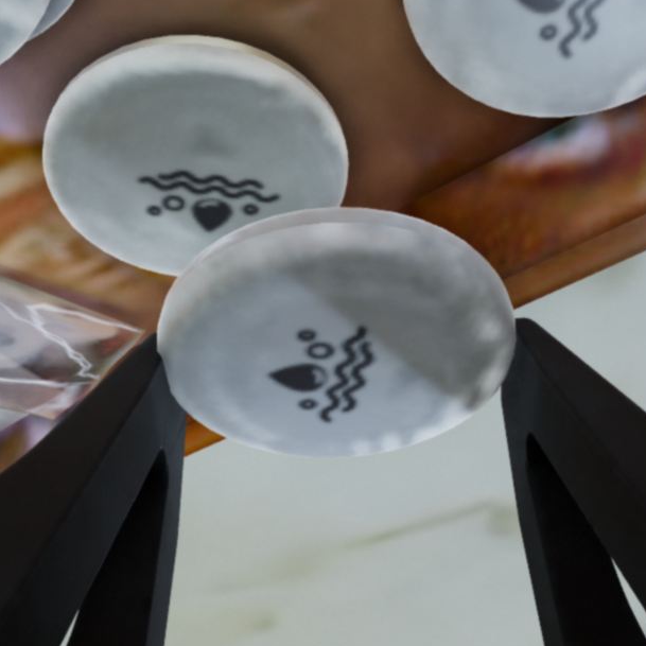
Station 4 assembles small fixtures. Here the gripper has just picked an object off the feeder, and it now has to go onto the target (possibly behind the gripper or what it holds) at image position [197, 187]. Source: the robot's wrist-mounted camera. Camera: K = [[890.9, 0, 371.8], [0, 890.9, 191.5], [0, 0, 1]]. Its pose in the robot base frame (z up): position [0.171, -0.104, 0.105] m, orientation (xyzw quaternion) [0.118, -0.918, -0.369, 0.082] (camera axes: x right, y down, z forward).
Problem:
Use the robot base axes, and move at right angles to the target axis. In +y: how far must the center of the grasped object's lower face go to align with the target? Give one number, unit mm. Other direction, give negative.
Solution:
+3.7
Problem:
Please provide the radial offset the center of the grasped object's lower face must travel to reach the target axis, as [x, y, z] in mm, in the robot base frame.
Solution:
[18.8, 3.7, 0.0]
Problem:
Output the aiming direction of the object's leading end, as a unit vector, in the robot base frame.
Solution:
[0.00, 0.00, -1.00]
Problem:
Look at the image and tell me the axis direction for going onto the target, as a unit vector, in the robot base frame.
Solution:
[0.00, 0.00, -1.00]
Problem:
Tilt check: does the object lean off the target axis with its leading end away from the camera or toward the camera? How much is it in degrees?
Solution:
0°
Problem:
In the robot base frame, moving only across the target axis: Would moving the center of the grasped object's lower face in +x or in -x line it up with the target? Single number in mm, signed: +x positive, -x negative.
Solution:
+18.8
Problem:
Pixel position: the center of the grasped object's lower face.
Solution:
[337, 320]
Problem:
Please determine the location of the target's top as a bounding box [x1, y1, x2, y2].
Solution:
[44, 68, 342, 282]
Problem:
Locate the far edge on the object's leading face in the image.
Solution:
[325, 413]
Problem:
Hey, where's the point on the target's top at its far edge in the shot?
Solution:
[201, 283]
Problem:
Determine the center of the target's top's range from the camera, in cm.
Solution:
13.0 cm
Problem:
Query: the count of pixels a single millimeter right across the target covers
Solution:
7.1
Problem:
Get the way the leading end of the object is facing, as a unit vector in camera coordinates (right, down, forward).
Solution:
[-0.06, -0.70, 0.71]
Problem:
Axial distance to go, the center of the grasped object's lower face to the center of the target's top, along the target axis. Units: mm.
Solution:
23.6 mm
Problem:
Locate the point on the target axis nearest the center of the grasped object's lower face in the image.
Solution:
[182, 320]
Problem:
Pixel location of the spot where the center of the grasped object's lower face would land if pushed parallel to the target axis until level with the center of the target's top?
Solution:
[331, 190]
